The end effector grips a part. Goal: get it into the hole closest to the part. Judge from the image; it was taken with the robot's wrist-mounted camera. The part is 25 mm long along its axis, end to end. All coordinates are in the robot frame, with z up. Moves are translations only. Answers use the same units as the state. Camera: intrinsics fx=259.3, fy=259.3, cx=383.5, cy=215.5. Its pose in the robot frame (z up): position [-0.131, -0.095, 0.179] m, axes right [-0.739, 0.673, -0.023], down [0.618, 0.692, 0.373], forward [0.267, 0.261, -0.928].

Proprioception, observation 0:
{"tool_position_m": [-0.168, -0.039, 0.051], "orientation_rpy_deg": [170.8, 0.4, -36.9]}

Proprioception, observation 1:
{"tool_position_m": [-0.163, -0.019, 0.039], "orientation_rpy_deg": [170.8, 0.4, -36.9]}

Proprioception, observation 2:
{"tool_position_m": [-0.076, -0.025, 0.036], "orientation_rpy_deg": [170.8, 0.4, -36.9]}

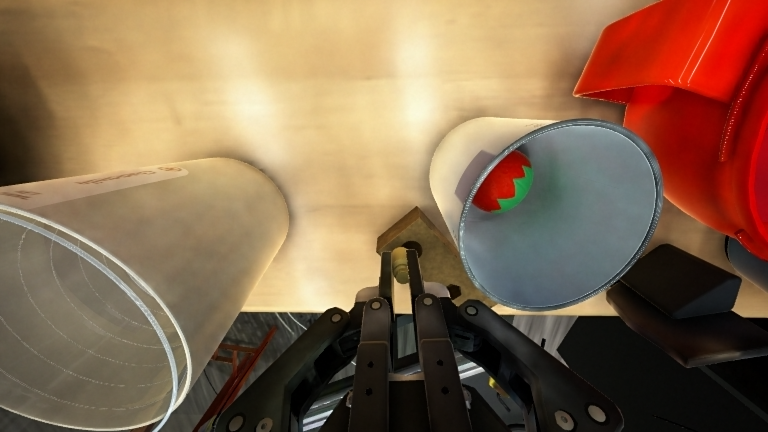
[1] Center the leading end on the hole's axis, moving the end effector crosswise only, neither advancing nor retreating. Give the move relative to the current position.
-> [-0.005, 0.006, 0.000]
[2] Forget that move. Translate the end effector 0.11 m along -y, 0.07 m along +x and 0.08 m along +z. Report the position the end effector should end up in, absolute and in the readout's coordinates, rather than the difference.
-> [-0.006, -0.135, 0.116]
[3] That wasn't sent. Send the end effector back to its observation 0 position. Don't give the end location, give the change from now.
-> [-0.092, -0.014, 0.015]
